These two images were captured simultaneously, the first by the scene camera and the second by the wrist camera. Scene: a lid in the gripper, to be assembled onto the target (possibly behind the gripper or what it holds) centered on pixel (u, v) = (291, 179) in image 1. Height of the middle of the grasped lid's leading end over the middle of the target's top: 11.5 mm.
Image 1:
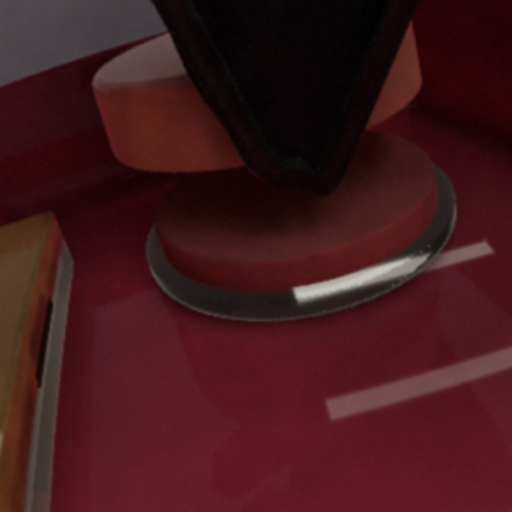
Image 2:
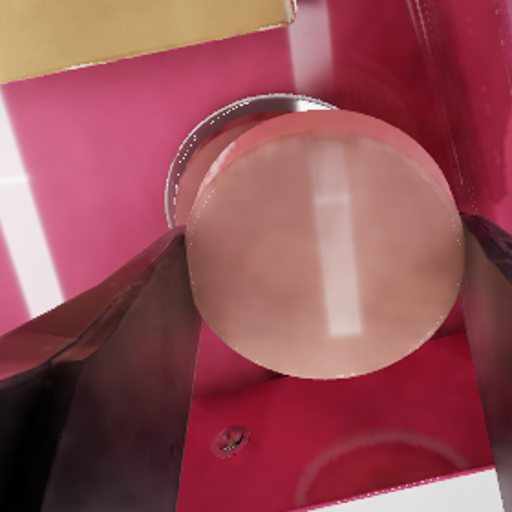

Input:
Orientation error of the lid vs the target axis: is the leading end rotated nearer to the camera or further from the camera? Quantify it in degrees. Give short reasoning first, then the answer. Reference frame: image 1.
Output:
Leading end at x=264, y=102
10 mm back along its center line: x=250, y=48
If it were straight, that would be at x=251, y=48
The difference has a component of 0.1 px nearer to the camera
At about 1.04 px/mm, that's 0.1 / 1.04 = 0.1 mm
Its tail end leans asin(0.1 / 10) = 1° that way, so its leading end points further from the camera
So: 1° further
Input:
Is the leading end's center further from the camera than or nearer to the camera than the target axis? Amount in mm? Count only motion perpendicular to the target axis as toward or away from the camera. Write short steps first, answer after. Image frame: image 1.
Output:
Image 1: leading end at x=264, y=102, target at x=291, y=179
Image 2: leading end at x=325, y=235, target at x=281, y=219
Let g be the gap along the axis, d the offset away from image 1's camera, and s the offset to the right in image 1
s ≈ -1.7 mm
In image 1 it looks 14.5 mm out along the axis: 0.91 g + 0.41 d = 14.5
In image 2 it looks 9.5 mm across the axis (right is positive): 0.99 d + 0.14 s = 9.5
Solving: g = 11.5 mm, d = 9.8 mm
So: 9.8 mm further
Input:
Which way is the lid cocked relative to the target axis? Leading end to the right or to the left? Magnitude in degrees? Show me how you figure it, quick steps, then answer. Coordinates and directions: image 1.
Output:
Leading end at x=264, y=102
10 mm back along its center line: x=250, y=48
If it were straight, that would be at x=251, y=48
The difference has a component of 0.9 px to the left
At about 5.81 px/mm, that's 0.9 / 5.81 = 0.2 mm
Its tail end leans asin(0.2 / 10) = 1° that way, so its leading end points to the right
So: 1° right
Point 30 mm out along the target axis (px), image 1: x=252, y=5
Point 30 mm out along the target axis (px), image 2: x=274, y=290
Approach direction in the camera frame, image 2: [-0.02, -0.42, 0.91]
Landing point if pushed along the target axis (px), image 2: x=324, y=211
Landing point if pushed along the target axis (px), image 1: x=277, y=160
